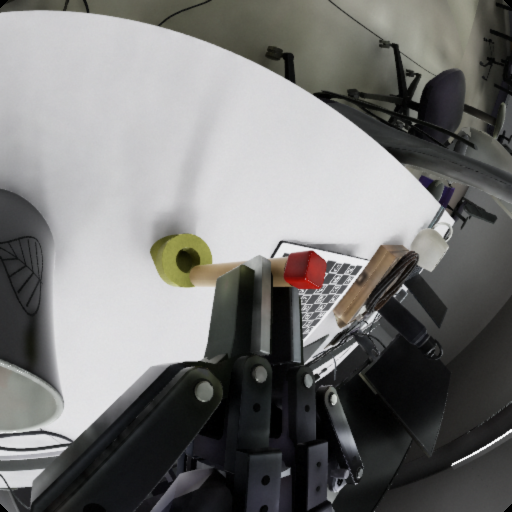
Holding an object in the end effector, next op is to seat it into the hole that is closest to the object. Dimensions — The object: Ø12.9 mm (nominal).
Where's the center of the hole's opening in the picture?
[188, 260]
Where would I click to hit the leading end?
[199, 276]
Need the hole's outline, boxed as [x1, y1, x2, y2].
[176, 247, 200, 273]
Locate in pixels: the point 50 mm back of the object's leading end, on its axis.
[251, 273]
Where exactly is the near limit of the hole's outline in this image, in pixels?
[176, 262]
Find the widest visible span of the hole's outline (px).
26 px
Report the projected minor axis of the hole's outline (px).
24 px
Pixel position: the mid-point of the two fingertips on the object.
[261, 272]
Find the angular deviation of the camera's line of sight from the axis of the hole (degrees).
20°
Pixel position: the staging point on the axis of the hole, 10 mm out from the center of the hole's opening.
[193, 258]
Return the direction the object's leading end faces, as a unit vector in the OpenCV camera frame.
[-0.65, 0.09, 0.76]
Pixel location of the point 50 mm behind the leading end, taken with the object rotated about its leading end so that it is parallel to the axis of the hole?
[243, 272]
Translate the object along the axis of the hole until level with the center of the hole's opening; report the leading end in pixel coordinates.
[194, 276]
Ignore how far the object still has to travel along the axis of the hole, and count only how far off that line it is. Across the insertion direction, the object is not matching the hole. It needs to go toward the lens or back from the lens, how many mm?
Toward the lens, 2.1 mm.
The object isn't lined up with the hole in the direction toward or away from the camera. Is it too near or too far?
Too far
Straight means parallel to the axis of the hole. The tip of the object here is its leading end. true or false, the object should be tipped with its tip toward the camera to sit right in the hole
false
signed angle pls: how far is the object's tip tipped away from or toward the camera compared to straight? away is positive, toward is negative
-5°
